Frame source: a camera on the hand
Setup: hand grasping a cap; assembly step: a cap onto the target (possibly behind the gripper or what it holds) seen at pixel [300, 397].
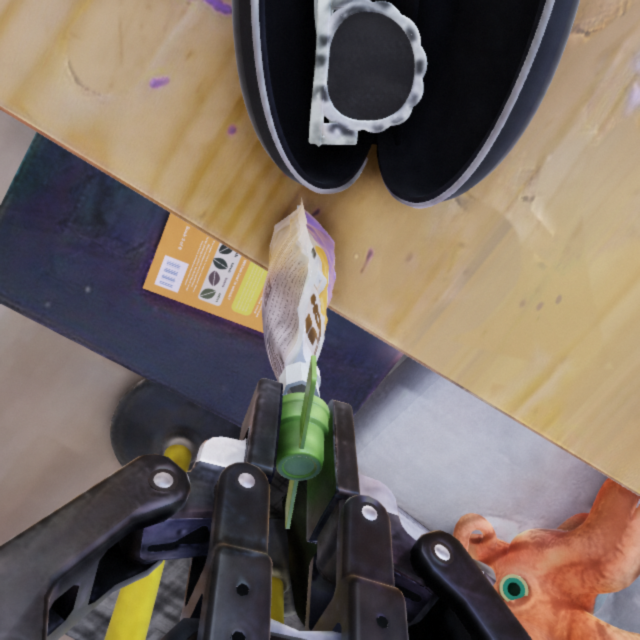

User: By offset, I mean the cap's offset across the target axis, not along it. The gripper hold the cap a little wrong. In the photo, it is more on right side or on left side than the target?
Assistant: Left side

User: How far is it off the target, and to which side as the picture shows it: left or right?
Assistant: 1 mm to the left

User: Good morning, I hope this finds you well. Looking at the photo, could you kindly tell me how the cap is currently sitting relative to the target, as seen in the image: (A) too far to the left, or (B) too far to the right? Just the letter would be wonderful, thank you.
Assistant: A

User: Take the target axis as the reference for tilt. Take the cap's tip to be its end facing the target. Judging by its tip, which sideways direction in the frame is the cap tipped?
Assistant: Right

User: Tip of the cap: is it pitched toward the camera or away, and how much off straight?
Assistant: Toward, 15.6°
